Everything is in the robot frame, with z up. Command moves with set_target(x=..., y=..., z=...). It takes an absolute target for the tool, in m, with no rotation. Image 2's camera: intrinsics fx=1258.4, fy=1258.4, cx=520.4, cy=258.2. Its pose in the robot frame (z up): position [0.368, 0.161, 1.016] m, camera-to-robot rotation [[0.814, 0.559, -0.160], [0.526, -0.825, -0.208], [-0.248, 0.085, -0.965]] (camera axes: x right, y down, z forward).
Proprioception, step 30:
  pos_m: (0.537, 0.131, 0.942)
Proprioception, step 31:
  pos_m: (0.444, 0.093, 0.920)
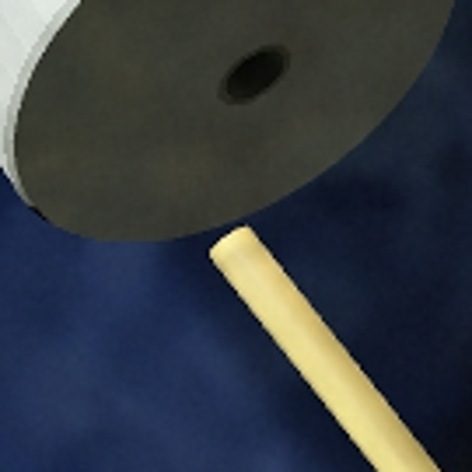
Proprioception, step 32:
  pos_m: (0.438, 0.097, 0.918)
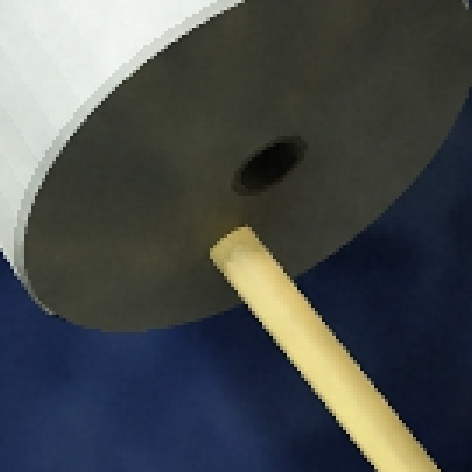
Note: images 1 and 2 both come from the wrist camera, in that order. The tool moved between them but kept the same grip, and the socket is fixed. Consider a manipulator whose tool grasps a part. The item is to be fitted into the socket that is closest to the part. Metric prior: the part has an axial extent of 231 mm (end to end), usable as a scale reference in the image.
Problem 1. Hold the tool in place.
set_target(x=0.438, y=0.097, z=0.918)
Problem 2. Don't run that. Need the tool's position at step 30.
(0.537, 0.131, 0.942)
